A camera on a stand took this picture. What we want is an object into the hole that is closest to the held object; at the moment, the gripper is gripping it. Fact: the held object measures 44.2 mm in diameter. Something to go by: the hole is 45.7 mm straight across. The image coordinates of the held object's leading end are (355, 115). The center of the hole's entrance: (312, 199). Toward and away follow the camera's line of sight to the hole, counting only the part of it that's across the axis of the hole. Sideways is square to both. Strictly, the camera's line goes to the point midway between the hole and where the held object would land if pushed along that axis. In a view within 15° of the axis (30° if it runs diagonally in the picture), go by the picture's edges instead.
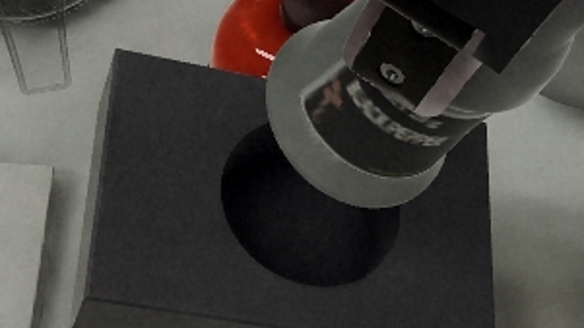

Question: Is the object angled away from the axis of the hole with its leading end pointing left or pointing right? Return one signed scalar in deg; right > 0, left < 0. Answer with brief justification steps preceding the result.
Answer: Leading end at (355, 115)
10 mm back along its center line: (377, 96)
If it were straight, that would be at (371, 91)
The difference has a component of 7.9 px right
At about 4.7 px/mm, that's 7.9 / 4.7 = 1.7 mm
Its rear end leans asin(1.7 / 10) = 10° that way, so its leading end points left
Answer: -10

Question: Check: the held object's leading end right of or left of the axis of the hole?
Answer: Left

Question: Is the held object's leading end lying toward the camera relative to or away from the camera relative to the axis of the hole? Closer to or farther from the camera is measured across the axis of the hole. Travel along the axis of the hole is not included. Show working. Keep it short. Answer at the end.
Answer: Leading end at (355, 115), hole at (312, 199)
Gap along the axis ≈ 34.4 mm
Pushed straight in, it lands at (309, 186)
Its miss has a component of 9.2 px away from the camera
Scale that way ≈ 3.45 px/mm
Offset = 9.2 / 3.45 = 2.7 mm
Answer: Away

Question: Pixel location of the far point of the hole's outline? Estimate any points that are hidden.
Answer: (354, 136)

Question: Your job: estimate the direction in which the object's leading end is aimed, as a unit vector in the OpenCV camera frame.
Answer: [-0.42, 0.34, 0.84]
